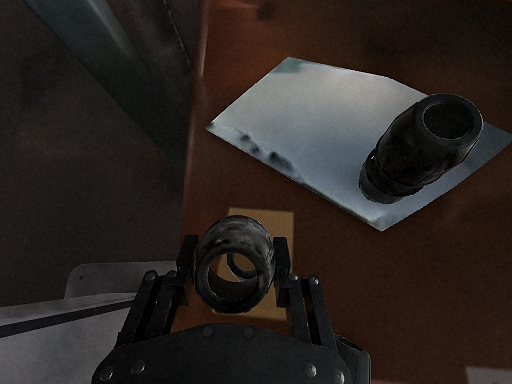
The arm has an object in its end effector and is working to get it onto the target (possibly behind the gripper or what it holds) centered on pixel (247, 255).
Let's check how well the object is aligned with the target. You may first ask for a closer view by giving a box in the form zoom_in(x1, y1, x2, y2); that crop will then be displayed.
zoom_in(170, 200, 280, 310)
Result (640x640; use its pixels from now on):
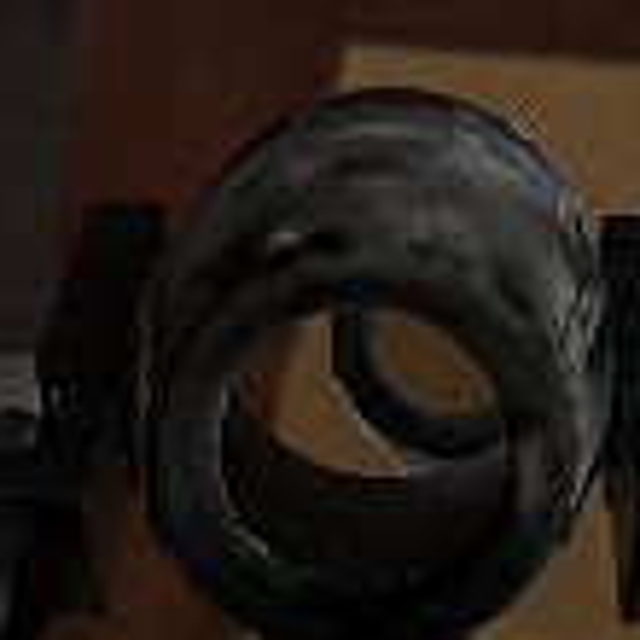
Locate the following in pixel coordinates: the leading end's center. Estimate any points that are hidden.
x=391, y=297
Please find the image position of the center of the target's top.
x=451, y=324
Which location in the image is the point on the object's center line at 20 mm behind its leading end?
x=380, y=354
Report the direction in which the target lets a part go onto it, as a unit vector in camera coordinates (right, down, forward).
[0.13, 0.29, 0.95]
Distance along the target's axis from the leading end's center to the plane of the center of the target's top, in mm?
Can't tell exactly from nearly end-on: roughly 24 to 46 mm. A side view would settle it.
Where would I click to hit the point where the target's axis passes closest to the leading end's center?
x=390, y=304
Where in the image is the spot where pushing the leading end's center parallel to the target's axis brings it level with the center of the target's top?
x=452, y=318
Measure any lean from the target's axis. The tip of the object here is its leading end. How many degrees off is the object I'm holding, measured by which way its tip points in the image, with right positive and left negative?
-9°
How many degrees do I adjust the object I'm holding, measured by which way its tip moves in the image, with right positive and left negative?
9°
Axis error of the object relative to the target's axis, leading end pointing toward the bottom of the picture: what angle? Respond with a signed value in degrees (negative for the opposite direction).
-19
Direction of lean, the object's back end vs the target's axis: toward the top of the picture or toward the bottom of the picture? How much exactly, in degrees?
19° down
